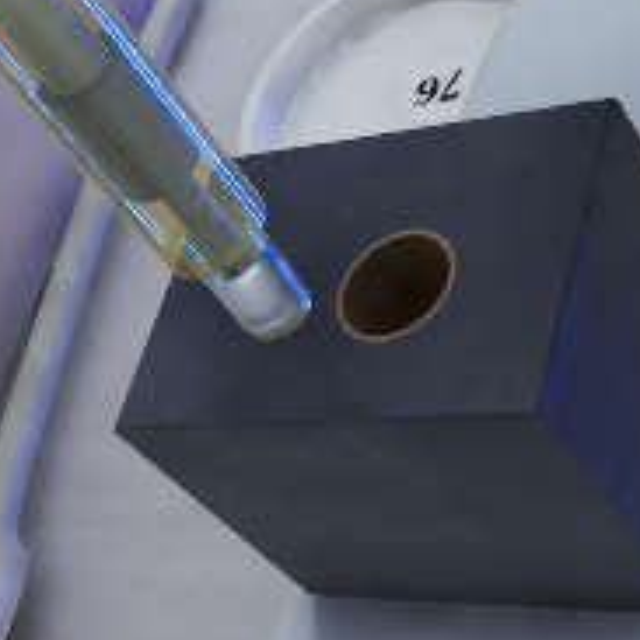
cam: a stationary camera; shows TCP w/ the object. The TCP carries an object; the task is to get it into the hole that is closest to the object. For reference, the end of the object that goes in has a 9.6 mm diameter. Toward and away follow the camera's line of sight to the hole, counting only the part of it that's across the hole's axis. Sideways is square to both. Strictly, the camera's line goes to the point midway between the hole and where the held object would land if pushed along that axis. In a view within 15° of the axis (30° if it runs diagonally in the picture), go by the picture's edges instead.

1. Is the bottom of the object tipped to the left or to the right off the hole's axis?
Left

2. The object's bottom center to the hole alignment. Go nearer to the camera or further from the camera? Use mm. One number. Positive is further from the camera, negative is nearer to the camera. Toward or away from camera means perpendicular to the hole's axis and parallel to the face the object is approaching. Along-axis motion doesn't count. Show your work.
Bottom at [279, 311], hole at [394, 284]
Gap along the axis ≈ 8.5 mm
Pushed straight in, it lands at [330, 363]
Its miss has a component of 14.7 px nearer to the camera
Scale that way ≈ 7.56 px/mm
Offset = 14.7 / 7.56 = 1.9 mm
Final answer: 1.9

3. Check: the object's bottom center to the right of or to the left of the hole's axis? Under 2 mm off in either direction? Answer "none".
Left

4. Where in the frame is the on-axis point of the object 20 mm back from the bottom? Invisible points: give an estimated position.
[154, 160]

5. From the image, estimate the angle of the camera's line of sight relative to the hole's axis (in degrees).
48

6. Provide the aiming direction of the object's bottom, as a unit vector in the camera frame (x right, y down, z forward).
[0.48, 0.57, 0.67]

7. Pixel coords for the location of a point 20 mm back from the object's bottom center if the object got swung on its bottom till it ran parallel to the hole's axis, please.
[143, 170]
